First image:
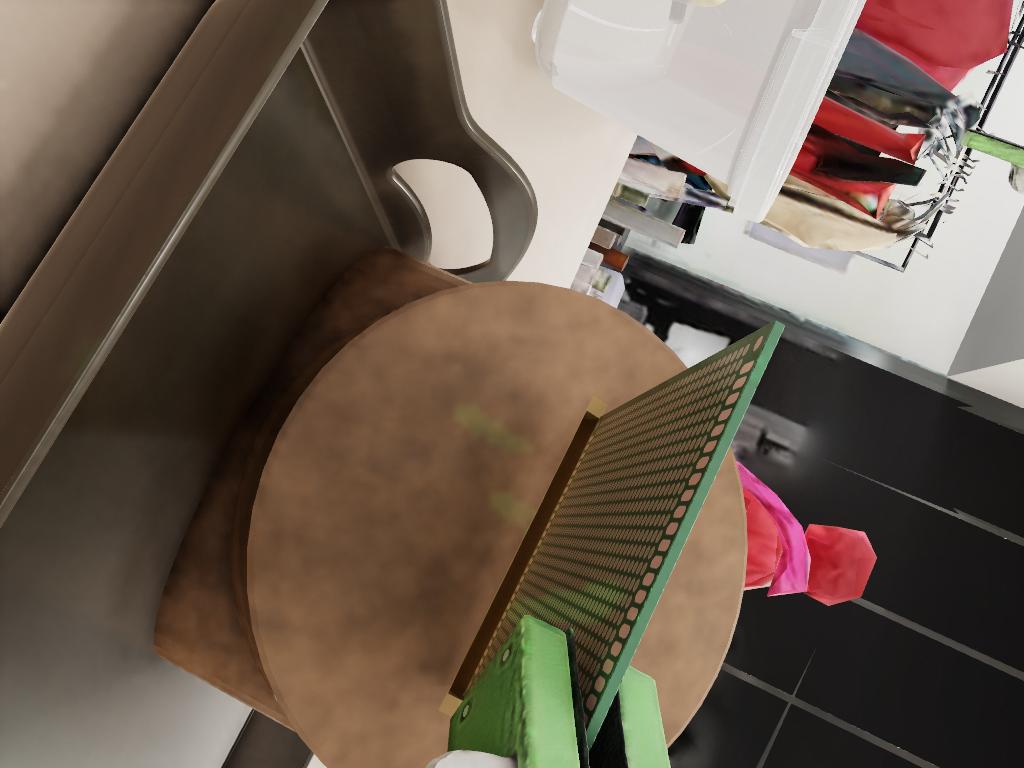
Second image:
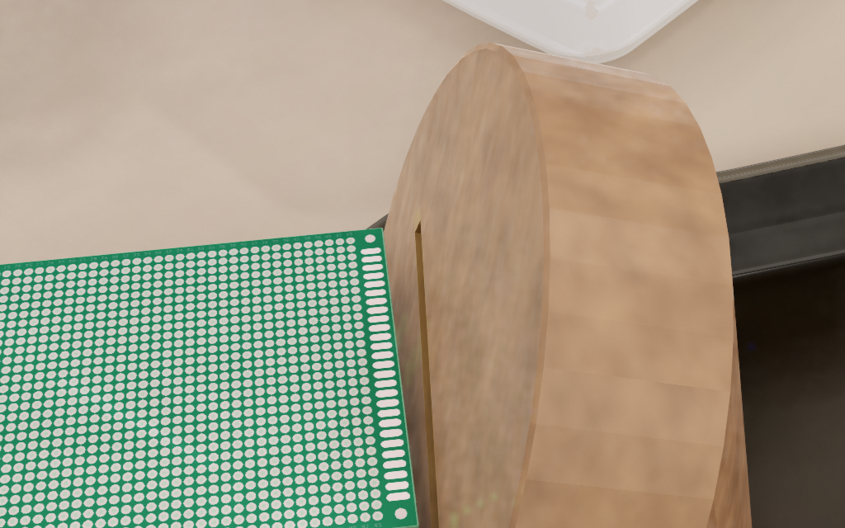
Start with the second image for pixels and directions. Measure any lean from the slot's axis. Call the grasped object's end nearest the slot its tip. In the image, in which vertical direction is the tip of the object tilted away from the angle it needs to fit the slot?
Up

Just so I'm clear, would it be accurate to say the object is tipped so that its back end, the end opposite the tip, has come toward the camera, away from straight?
No
